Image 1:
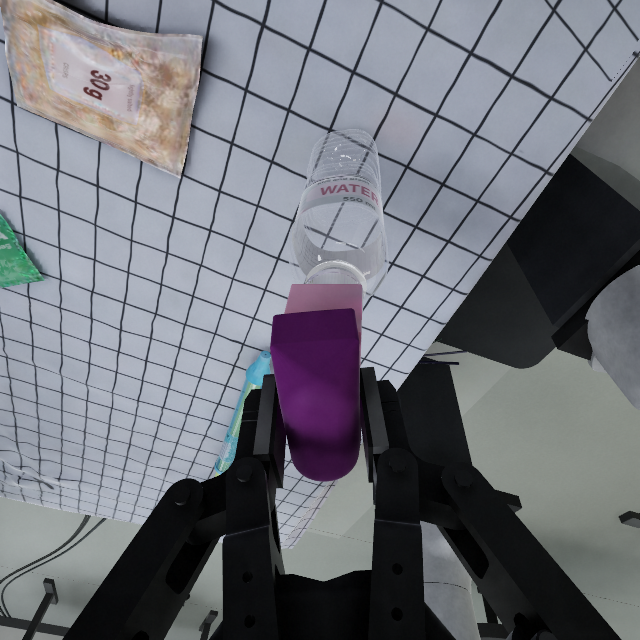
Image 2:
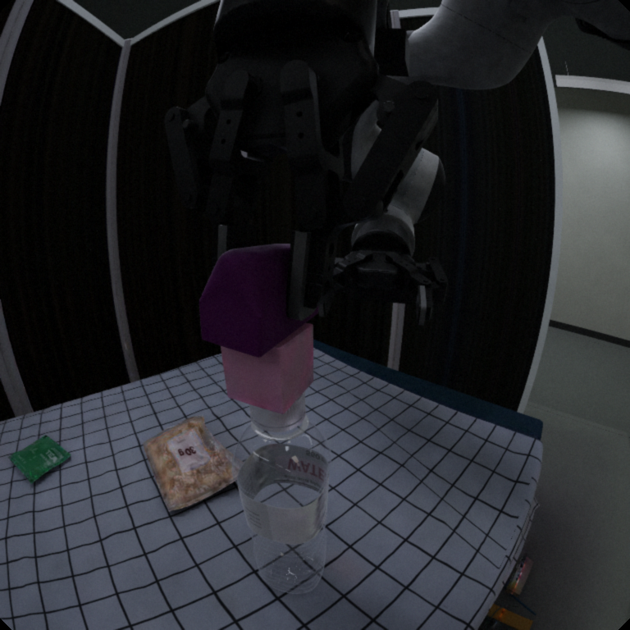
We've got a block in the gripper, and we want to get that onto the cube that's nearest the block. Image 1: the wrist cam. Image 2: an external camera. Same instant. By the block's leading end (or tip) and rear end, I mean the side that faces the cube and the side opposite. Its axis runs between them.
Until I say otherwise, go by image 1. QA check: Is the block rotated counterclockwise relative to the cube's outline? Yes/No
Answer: Yes
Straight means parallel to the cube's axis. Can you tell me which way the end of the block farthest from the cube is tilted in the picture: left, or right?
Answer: Right
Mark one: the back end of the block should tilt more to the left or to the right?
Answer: left
